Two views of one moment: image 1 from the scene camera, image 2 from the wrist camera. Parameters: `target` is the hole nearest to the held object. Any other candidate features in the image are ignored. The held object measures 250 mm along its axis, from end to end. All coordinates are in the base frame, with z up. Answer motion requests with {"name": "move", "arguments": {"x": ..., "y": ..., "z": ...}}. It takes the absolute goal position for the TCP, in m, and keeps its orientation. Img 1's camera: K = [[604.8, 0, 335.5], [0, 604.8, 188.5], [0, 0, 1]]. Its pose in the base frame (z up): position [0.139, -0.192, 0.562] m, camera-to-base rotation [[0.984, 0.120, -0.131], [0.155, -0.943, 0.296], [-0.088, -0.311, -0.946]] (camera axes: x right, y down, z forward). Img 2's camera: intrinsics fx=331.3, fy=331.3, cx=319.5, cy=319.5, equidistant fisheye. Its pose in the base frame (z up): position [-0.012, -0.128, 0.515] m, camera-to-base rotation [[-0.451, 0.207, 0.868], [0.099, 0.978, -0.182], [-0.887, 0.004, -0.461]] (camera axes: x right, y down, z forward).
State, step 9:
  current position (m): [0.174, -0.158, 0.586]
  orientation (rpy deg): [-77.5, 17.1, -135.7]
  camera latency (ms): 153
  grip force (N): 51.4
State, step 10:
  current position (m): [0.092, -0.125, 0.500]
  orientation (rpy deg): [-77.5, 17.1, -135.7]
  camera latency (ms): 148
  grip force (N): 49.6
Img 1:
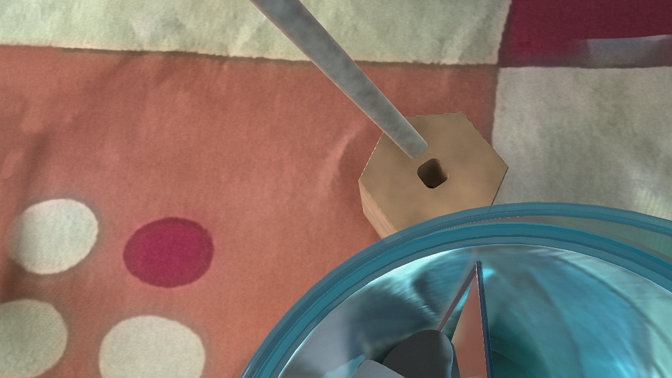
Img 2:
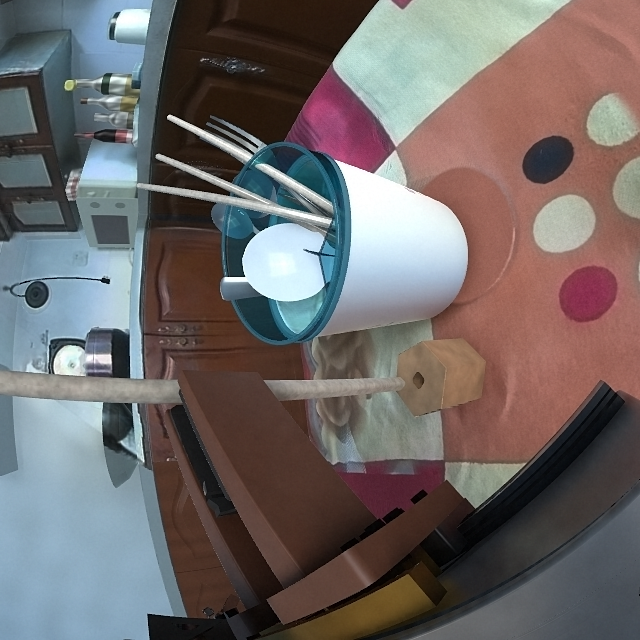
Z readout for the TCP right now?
0.500
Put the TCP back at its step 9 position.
{"name": "move", "arguments": {"x": 0.174, "y": -0.158, "z": 0.586}}
